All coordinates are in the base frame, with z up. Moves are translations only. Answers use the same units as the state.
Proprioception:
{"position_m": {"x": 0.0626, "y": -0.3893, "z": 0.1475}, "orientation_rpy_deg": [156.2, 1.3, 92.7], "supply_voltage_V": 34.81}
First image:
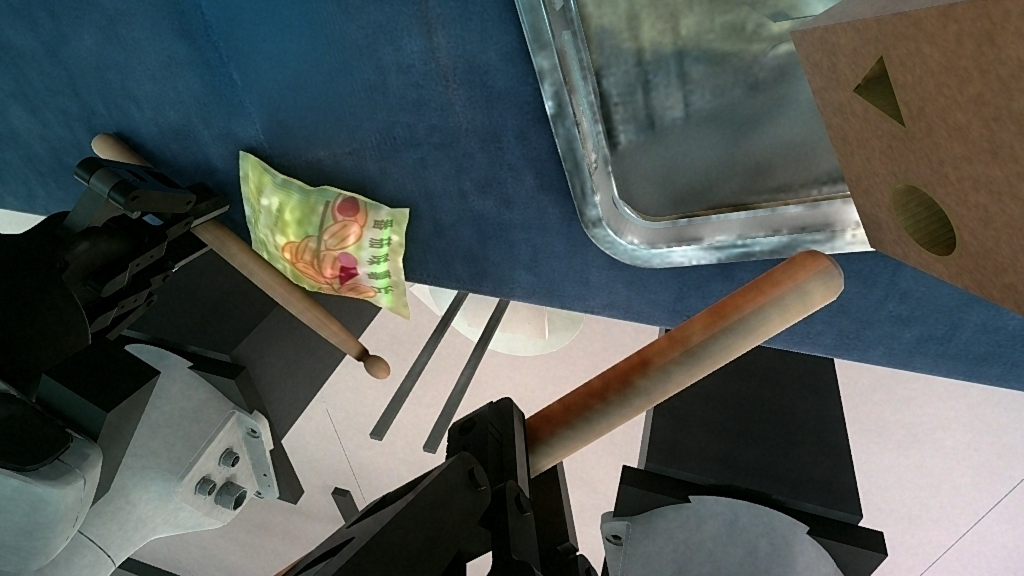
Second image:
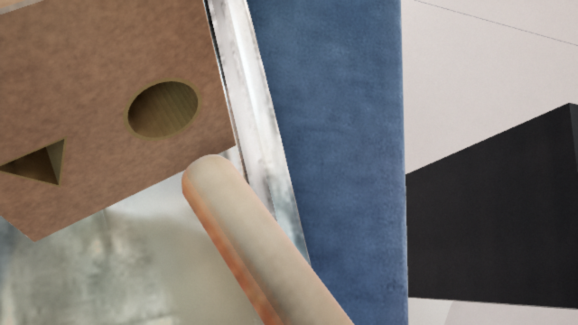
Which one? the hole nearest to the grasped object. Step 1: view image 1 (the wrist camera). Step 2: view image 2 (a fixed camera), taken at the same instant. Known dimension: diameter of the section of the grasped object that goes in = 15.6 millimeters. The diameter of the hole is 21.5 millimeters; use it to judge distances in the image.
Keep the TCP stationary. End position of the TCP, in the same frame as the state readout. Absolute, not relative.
{"x": 0.0626, "y": -0.3893, "z": 0.1475}
